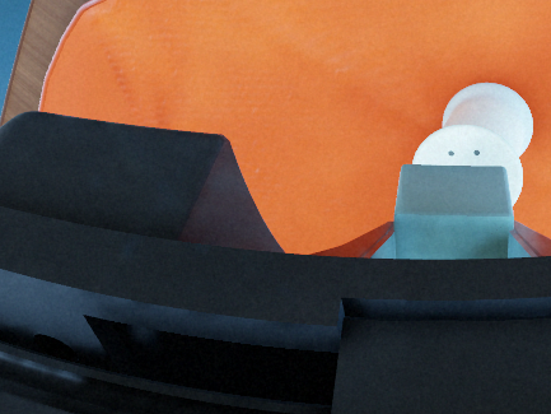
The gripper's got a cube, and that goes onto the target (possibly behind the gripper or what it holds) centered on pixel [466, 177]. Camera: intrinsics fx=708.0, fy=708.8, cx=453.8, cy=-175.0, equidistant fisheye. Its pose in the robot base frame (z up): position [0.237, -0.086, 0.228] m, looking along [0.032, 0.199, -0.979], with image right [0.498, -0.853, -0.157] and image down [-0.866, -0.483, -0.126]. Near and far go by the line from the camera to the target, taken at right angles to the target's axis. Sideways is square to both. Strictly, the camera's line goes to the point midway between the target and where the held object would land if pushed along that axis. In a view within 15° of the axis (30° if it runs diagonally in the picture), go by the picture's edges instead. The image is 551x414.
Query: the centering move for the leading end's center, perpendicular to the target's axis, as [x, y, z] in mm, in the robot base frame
[-0.3, -0.4, 0.0]
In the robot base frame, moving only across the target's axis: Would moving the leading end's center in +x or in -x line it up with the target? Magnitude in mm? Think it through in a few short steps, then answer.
Move right ≈ 0.4 mm, along [0.18, -0.98, 0.00]
Move away from the camera ≈ 0.3 mm, along [-0.98, -0.18, 0.00]
x: 0.4 × 0.18 + 0.3 × -0.98 = -0.2 mm
So: 0.2 mm -x
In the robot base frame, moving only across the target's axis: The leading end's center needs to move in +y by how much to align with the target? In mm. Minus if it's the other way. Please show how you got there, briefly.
Move right ≈ 0.4 mm, along [0.18, -0.98, 0.00]
Move away from the camera ≈ 0.3 mm, along [-0.98, -0.18, 0.00]
y: 0.4 × -0.98 + 0.3 × -0.18 = -0.4 mm
So: -0.4
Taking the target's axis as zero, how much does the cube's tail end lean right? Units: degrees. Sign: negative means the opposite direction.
11
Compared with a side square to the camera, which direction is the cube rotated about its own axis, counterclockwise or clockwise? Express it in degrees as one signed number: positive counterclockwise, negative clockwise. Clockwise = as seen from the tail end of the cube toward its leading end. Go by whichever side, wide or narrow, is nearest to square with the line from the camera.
-1
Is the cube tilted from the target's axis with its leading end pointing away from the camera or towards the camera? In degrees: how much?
5° towards
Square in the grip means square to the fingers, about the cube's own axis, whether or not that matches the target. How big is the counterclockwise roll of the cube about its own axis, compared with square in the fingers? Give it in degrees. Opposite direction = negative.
-2
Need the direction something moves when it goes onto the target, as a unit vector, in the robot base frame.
[0.00, 0.00, -1.00]
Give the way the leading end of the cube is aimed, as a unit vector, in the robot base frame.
[0.05, 0.21, -0.98]
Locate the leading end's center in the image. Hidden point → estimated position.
x=452, y=205
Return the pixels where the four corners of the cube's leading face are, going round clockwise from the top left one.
x=400, y=161, x=507, y=163, x=501, y=245, x=400, y=243
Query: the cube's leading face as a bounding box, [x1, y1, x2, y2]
[400, 161, 507, 245]
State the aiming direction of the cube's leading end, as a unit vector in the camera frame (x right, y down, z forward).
[0.00, -0.02, 1.00]
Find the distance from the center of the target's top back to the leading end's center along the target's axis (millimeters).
20.2
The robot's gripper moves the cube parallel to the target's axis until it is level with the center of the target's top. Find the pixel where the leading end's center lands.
x=465, y=175
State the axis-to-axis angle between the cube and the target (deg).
12
